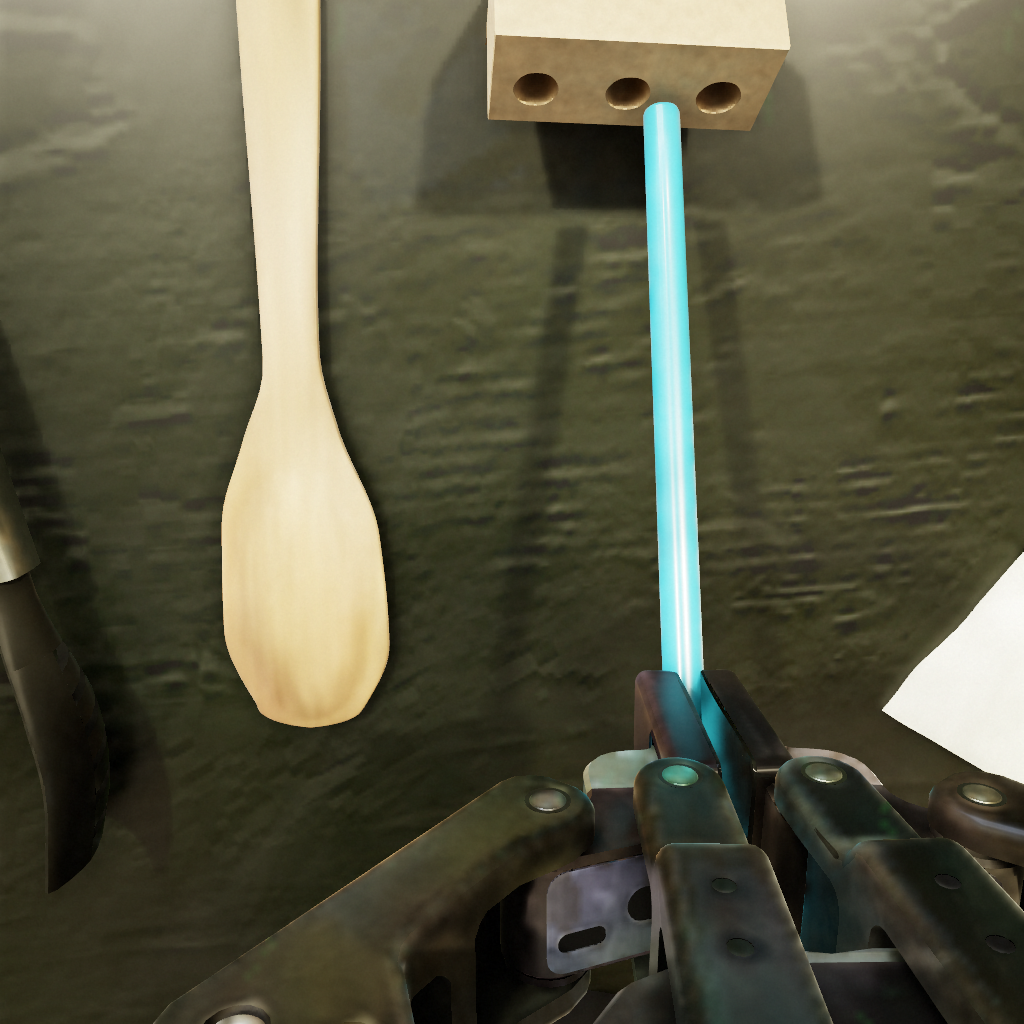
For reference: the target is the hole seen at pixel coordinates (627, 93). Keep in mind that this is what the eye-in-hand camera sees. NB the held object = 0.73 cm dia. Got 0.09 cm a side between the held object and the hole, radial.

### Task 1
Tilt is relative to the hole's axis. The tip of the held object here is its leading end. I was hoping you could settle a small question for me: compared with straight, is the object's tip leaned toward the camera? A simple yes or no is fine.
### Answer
Yes
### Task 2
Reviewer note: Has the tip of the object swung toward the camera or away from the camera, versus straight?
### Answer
The tip has swung 6° toward the camera.
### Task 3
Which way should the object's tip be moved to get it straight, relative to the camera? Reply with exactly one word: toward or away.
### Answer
away
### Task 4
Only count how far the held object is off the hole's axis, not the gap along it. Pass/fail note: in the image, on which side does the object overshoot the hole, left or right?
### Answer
Right
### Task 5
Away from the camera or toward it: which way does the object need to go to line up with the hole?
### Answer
toward
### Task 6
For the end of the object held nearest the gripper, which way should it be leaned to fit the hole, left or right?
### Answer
right
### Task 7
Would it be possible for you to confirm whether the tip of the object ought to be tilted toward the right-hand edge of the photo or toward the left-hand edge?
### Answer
It ought to be tilted toward the left-hand edge.
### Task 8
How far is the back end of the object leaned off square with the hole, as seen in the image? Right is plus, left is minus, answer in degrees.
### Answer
-2°
